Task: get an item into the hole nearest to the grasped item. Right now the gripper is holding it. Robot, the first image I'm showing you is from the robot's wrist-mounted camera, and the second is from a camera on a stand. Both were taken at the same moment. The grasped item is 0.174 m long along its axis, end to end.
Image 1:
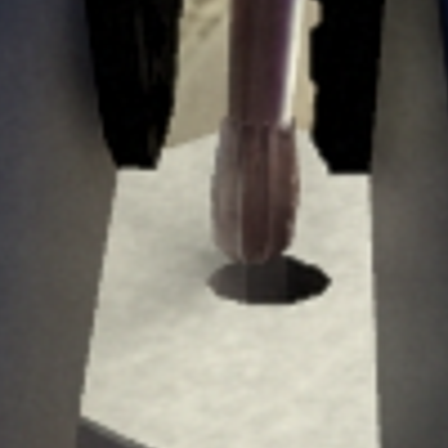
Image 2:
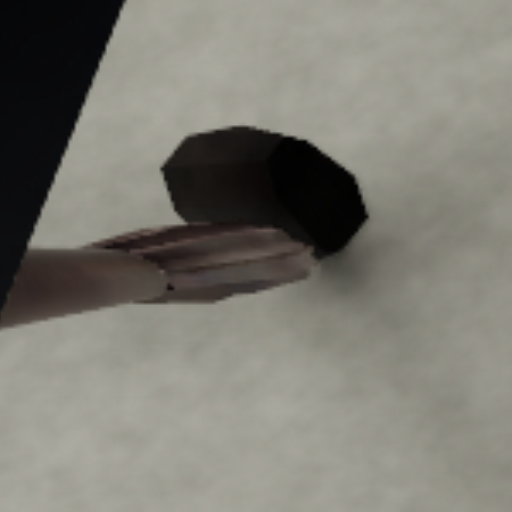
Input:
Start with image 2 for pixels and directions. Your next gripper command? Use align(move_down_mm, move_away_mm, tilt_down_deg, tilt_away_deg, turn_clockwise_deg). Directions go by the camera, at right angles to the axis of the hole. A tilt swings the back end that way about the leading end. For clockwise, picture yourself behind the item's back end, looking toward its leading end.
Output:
align(-2.5, 0.8, -3, -1, 0)
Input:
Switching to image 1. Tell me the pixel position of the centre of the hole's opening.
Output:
(269, 279)
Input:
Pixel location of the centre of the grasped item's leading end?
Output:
(253, 257)
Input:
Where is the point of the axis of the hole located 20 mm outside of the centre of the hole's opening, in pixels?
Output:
(271, 119)
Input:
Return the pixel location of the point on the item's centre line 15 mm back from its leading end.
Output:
(253, 134)
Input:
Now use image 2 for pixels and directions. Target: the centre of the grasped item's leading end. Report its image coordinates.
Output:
(272, 247)
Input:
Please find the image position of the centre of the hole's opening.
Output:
(262, 200)
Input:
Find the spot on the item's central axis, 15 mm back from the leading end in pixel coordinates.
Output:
(143, 276)
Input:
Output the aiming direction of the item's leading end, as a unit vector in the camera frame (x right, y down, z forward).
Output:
[0.51, -0.10, 0.86]
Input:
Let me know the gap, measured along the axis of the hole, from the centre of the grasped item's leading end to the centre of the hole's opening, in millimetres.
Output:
1.0
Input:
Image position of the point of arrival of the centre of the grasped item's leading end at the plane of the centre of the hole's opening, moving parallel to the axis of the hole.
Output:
(280, 247)
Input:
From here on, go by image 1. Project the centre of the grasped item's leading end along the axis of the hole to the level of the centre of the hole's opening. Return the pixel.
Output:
(253, 264)
